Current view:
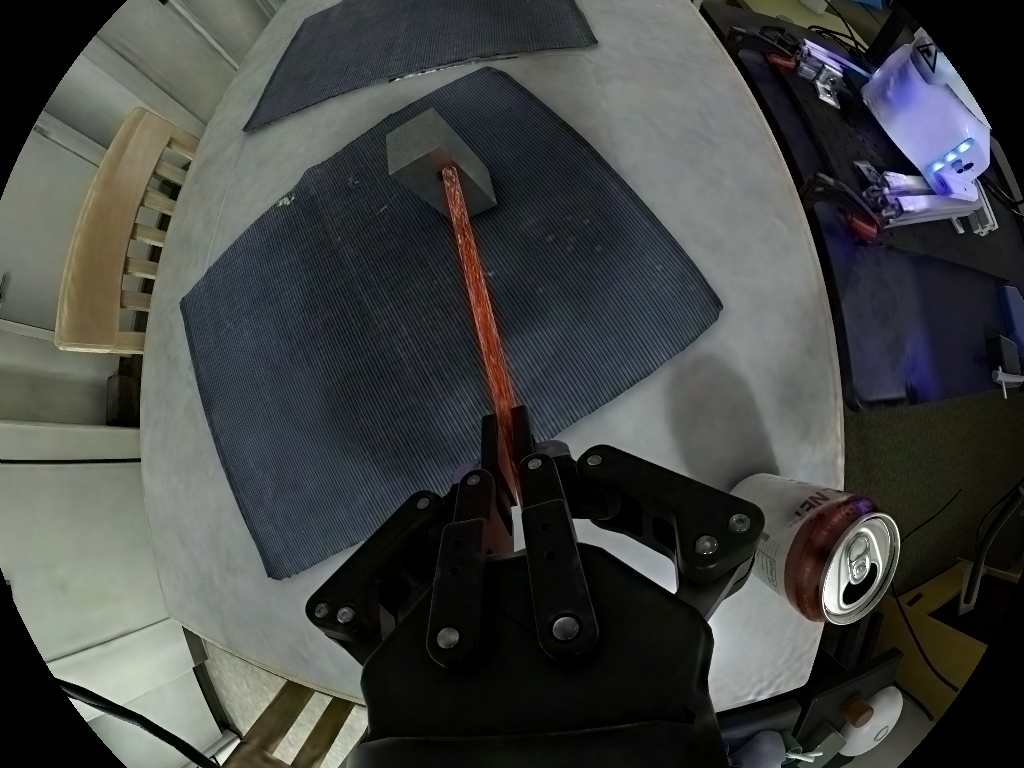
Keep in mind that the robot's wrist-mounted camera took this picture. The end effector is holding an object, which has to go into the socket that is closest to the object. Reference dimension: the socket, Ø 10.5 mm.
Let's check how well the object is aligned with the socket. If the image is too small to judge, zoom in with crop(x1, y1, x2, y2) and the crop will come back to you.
crop(390, 140, 490, 240)
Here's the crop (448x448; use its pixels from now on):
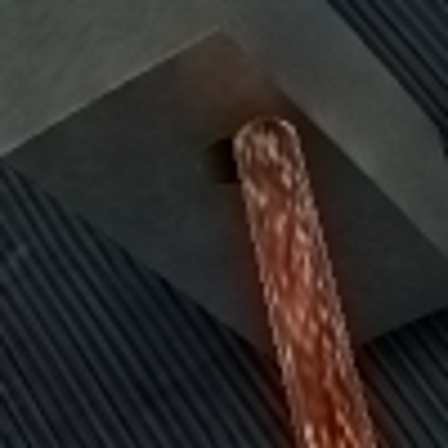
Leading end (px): [264, 139]
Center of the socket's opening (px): [233, 160]
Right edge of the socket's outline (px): [270, 152]
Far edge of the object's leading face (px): [268, 161]
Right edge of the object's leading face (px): [295, 133]
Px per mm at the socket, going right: 7.2
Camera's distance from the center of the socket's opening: 24.8 cm
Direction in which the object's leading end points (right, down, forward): [-0.24, -0.93, 0.28]
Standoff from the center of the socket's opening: 2.6 mm
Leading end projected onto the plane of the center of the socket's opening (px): [262, 126]
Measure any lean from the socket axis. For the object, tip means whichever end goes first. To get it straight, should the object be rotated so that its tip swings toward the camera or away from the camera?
Toward the camera
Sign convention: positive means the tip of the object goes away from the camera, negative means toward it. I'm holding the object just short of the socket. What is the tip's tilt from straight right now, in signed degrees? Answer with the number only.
9
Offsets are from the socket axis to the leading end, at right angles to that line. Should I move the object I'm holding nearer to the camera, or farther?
I should move it farther.
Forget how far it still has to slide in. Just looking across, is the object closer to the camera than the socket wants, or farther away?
closer
